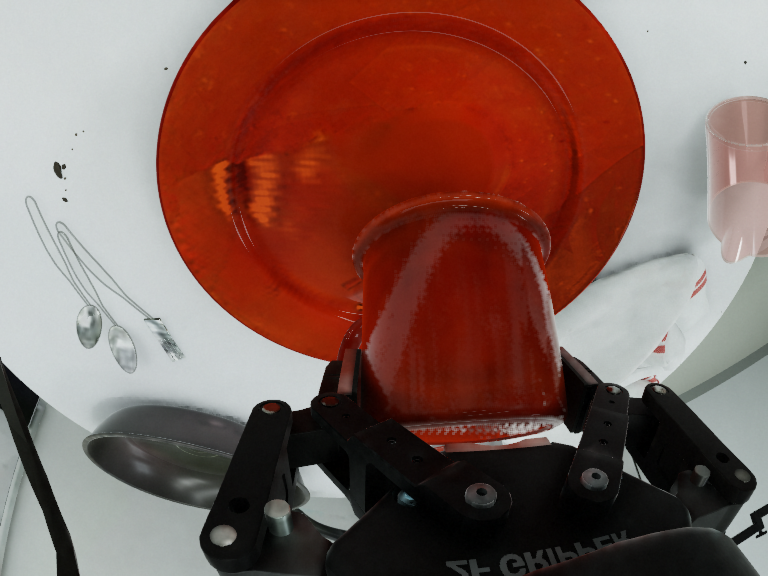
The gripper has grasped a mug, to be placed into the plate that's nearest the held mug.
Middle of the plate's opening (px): (396, 210)
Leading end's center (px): (452, 256)
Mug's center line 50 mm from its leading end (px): (460, 360)
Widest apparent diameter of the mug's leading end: 198 px
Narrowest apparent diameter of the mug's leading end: 112 px
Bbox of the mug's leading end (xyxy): [352, 189, 549, 301]
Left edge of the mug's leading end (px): (356, 267)
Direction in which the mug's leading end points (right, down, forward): [0.01, -0.88, 0.48]
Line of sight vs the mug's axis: 57.2°
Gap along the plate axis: 2.55 cm
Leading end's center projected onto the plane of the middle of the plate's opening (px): (442, 225)
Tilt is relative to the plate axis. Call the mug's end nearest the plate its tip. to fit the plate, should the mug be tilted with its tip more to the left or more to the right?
left
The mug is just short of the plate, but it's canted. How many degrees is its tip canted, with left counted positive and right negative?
-8.5°
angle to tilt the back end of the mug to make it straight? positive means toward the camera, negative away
+15.6°
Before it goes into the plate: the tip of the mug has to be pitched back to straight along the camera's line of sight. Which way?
Away from the lens
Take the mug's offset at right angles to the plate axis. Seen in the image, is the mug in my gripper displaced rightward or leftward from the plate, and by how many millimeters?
Rightward, 20.6 mm
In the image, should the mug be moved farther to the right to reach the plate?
No
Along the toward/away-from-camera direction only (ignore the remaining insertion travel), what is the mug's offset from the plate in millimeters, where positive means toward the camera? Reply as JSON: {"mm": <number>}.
{"mm": -15.6}
